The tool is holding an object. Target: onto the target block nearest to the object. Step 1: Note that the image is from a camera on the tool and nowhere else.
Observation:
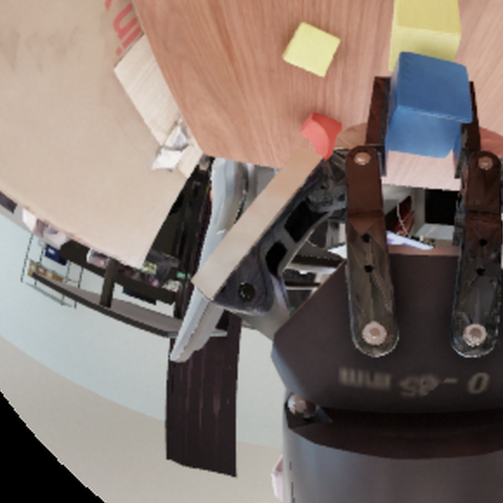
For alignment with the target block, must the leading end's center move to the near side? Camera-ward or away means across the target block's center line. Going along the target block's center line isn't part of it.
Yes
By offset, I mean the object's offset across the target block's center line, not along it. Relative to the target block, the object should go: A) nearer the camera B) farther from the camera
A
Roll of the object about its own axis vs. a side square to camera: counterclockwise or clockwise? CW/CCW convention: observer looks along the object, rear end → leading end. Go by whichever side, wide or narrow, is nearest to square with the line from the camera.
Clockwise
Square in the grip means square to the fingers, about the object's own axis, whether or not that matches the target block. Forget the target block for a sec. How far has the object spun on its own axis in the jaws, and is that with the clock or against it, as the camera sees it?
14 degrees with the clock
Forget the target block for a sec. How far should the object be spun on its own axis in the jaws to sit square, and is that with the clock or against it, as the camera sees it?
14 degrees against the clock
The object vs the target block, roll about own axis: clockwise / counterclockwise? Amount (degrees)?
Clockwise, 8°
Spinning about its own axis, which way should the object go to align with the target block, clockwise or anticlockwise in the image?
It should go anticlockwise.
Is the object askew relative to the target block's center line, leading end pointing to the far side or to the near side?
Far side
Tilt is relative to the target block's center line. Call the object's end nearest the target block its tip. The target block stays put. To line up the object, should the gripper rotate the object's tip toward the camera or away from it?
Rotate the tip 3° toward the camera.
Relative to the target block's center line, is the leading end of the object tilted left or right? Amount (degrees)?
0°
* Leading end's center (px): [423, 79]
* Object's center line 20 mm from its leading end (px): [423, 115]
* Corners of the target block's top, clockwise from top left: [394, 27], [463, 36], [447, 80], [387, 73]
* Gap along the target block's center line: 7.8 mm
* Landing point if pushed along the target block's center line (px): [423, 66]
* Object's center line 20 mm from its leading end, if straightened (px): [424, 116]
